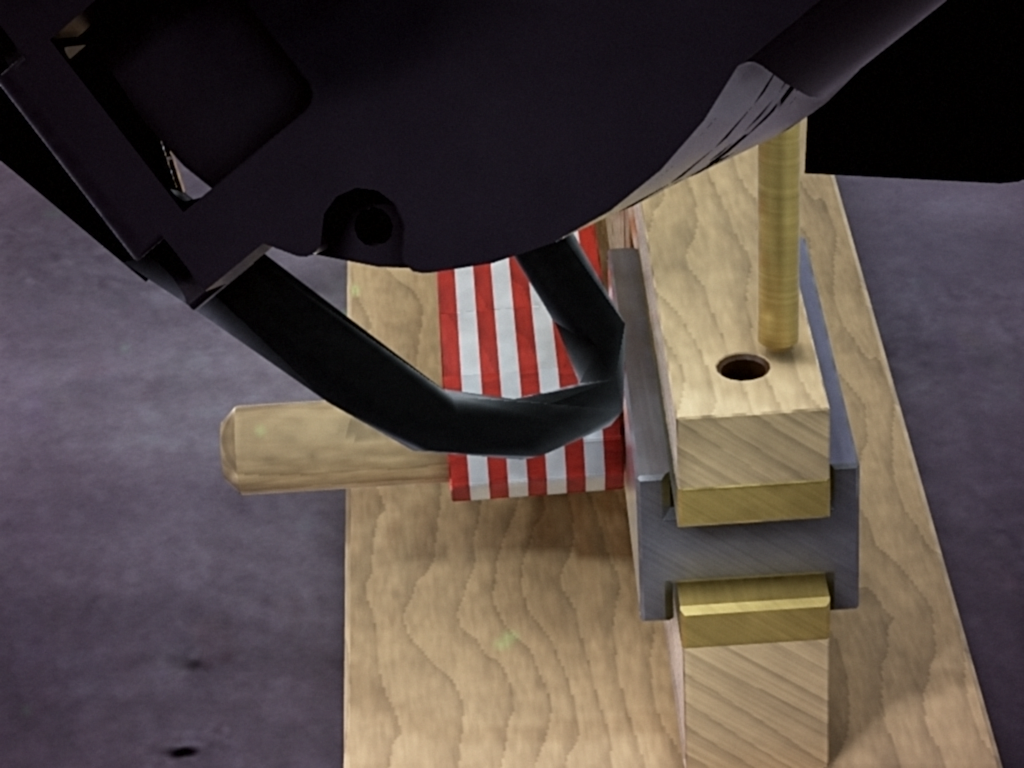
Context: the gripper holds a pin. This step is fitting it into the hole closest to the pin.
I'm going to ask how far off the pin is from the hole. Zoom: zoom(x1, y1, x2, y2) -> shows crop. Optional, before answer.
zoom(660, 160, 950, 450)
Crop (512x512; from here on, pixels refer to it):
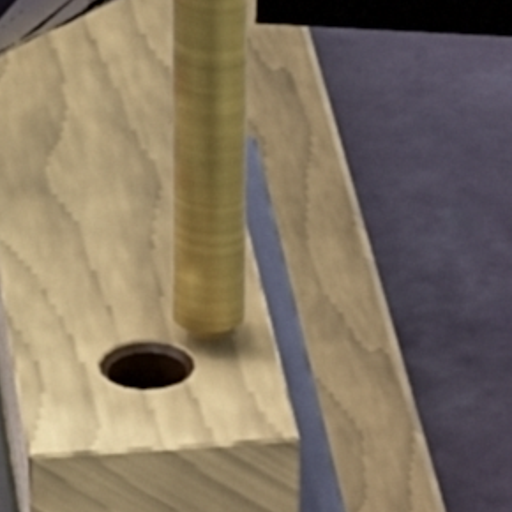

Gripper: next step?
Tilt the pin's top 3° towards the camera, pivoting on its lower end. Move the pin 5 mm left and 4 mm towards the camera. Then guide it straight in.

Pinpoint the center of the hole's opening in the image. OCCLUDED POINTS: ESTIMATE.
(147, 364)

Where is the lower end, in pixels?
(208, 331)

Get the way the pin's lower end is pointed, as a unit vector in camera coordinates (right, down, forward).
[0.03, 0.88, 0.47]

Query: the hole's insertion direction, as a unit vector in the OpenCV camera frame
[0.05, 0.85, 0.52]

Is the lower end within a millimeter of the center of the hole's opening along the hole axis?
Yes

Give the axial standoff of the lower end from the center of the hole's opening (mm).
1

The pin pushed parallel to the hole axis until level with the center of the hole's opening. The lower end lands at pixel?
(208, 338)
